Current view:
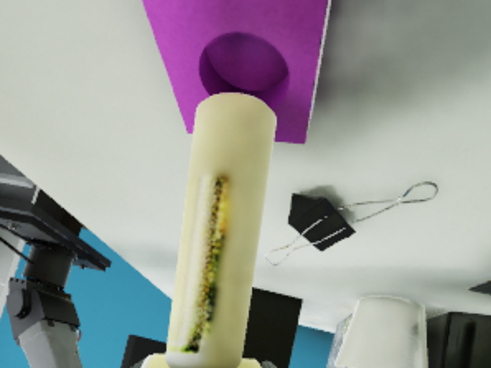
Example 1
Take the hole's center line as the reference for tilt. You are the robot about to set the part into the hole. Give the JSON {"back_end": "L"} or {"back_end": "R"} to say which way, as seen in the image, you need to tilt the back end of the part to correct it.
{"back_end": "L"}
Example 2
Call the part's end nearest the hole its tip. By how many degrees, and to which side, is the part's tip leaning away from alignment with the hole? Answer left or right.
9.4 degrees, left
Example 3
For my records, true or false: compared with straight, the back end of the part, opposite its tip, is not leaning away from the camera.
False
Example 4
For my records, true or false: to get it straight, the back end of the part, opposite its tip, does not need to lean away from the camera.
True
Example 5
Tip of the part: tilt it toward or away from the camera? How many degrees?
Away, 12.5°
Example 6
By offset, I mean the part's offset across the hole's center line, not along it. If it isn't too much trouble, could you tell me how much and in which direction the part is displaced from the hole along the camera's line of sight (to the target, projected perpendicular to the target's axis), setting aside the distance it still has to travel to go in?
2.7 mm away from the camera
